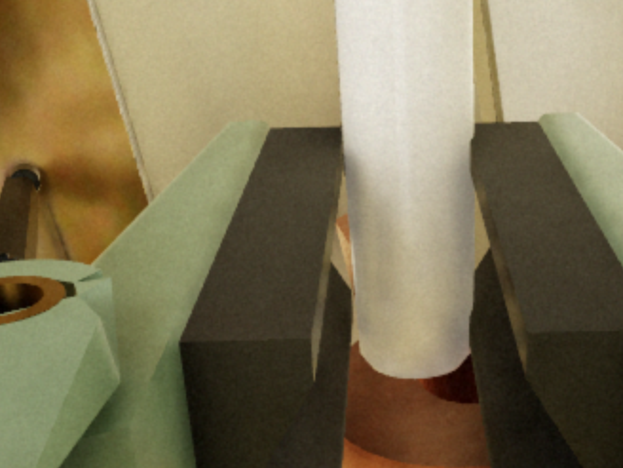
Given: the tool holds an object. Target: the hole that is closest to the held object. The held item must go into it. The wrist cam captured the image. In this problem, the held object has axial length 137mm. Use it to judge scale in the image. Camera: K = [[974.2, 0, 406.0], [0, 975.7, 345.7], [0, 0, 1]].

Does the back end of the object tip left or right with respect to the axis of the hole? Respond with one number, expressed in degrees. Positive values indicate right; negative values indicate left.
10
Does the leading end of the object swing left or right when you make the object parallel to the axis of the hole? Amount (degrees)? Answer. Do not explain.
right, 10 degrees
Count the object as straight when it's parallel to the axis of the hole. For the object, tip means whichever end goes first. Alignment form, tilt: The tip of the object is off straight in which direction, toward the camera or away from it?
The tip is off straight by 5° toward the camera.
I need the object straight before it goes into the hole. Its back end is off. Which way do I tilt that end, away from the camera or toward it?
Toward the camera.
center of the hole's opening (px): (496, 360)
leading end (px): (416, 360)
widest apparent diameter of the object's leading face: 111 px
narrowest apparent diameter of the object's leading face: 44 px
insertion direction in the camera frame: [0.20, 0.87, 0.46]
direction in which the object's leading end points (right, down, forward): [0.04, 0.92, 0.39]
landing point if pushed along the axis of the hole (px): (420, 375)
